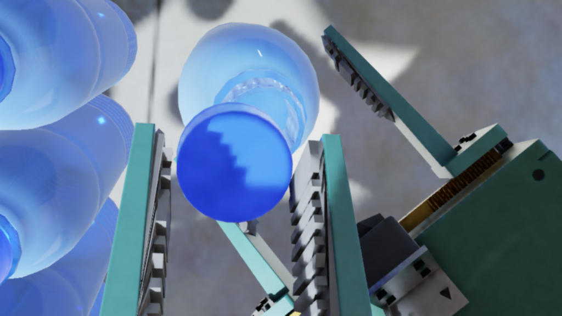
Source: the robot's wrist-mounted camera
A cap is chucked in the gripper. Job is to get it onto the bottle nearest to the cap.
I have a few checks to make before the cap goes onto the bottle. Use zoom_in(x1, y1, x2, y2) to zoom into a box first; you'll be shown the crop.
zoom_in(90, 0, 370, 280)
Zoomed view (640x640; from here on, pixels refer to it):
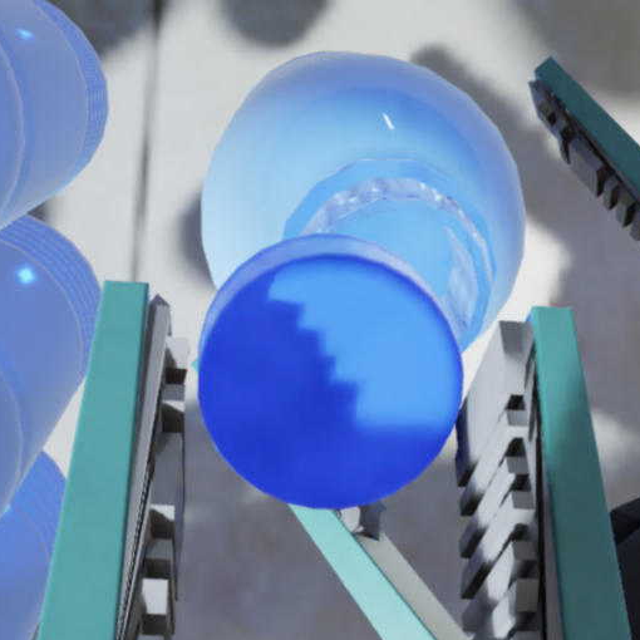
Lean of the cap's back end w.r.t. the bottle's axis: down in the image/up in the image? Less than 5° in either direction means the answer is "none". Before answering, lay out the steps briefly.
Leading end at (326, 357)
10 mm back along its center line: (331, 380)
If it were straight, that would be at (330, 381)
The difference has a component of 1.2 px up in the image
At about 8.93 px/mm, that's 1.2 / 8.93 = 0.1 mm
Its back end leans asin(0.1 / 10) = 1° that way, so its leading end points down in the image
=> none
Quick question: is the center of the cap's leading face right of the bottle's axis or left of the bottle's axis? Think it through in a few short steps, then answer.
Leading end at (326, 357), bottle at (397, 291)
Gap along the axis ≈ 16.5 mm
Pushed straight on, it lands at (321, 325)
Its miss has a component of 76.7 px left
Scale that way ≈ 7.74 px/mm
Offset = 76.7 / 7.74 = 9.9 mm
=> Left
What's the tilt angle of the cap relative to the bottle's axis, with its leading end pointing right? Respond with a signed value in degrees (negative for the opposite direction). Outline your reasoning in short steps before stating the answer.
Leading end at (326, 357)
10 mm back along its center line: (331, 380)
If it were straight, that would be at (330, 381)
The difference has a component of 1.9 px right
At about 9.32 px/mm, that's 1.9 / 9.32 = 0.2 mm
Its back end leans asin(0.2 / 10) = 1° that way, so its leading end points left
=> -1
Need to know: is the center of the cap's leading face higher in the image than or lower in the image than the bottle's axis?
Lower
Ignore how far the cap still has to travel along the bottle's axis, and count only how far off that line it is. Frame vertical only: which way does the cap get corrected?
Toward the top
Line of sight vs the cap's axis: 14°
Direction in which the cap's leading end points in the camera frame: [-0.15, -0.24, 0.96]
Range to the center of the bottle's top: 15.3 cm
